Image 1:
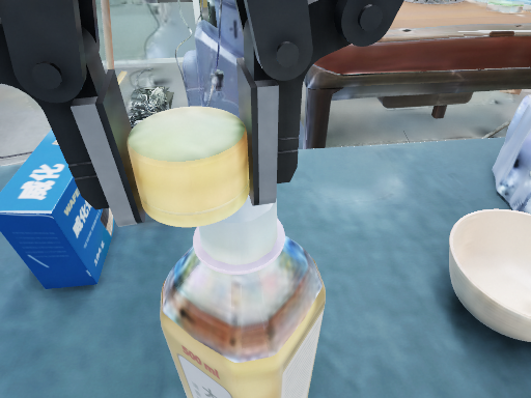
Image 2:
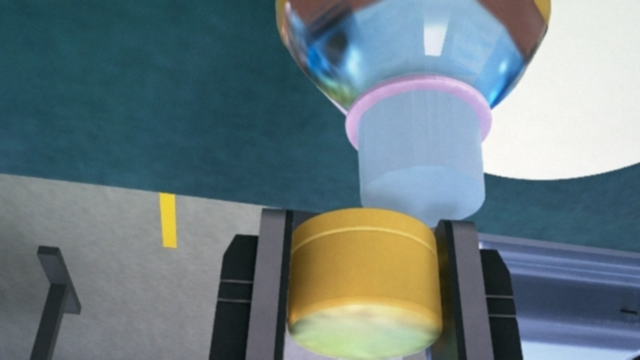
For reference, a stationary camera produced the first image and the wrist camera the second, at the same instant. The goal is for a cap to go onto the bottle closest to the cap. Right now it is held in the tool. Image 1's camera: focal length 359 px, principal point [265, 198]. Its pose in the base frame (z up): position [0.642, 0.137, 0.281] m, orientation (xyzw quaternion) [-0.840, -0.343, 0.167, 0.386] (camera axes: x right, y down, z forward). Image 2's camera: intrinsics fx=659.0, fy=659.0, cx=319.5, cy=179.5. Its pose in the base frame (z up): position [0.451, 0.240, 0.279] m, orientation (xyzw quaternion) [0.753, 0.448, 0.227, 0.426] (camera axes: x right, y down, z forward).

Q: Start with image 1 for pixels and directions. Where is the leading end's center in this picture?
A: [196, 191]
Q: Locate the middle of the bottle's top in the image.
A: [236, 195]
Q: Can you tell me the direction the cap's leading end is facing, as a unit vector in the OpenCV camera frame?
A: [0.01, 0.78, 0.62]
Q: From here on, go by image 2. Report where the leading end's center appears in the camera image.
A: [362, 244]
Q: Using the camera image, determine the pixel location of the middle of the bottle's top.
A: [422, 199]
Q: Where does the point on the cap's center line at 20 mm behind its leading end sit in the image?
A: [363, 331]
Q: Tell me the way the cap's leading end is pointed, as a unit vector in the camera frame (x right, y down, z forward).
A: [0.02, -0.83, 0.56]
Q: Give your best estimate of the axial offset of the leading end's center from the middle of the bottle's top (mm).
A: 9 mm
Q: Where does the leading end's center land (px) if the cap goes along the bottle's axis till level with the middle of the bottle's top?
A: [362, 210]
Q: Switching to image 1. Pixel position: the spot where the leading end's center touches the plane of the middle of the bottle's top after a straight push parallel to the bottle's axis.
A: [200, 213]
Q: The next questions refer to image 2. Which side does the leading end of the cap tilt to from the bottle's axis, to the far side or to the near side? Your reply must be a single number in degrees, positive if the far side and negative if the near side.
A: +1
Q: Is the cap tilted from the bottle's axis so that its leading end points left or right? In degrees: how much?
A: left, 1 deg
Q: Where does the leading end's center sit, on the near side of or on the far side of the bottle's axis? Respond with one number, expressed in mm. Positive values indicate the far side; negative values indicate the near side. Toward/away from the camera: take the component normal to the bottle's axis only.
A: +4
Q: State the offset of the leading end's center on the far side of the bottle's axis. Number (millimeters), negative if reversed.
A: +4
